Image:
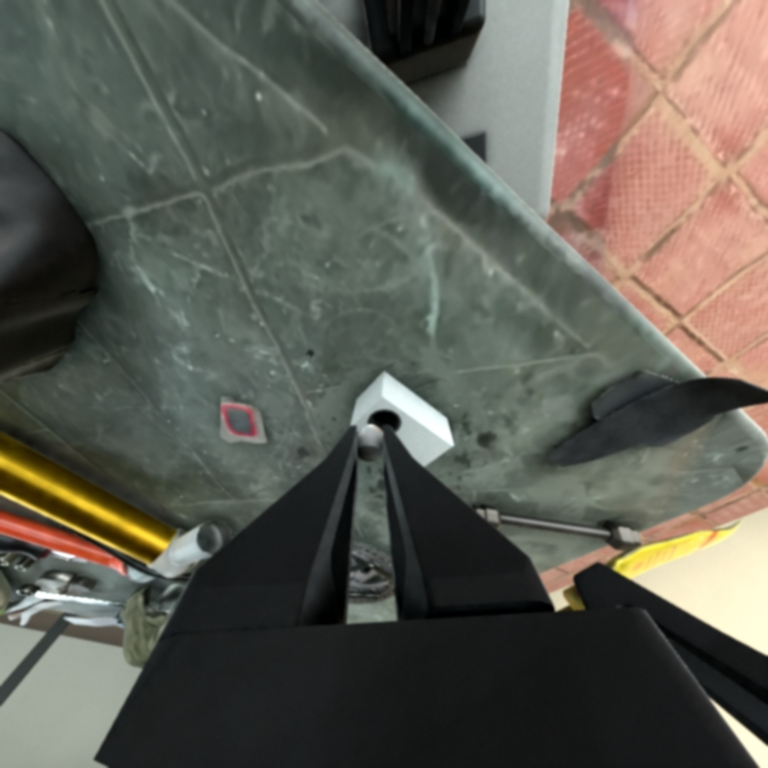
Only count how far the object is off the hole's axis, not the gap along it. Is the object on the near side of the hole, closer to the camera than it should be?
Yes
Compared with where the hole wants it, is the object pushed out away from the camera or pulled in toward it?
Pulled in
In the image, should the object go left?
No
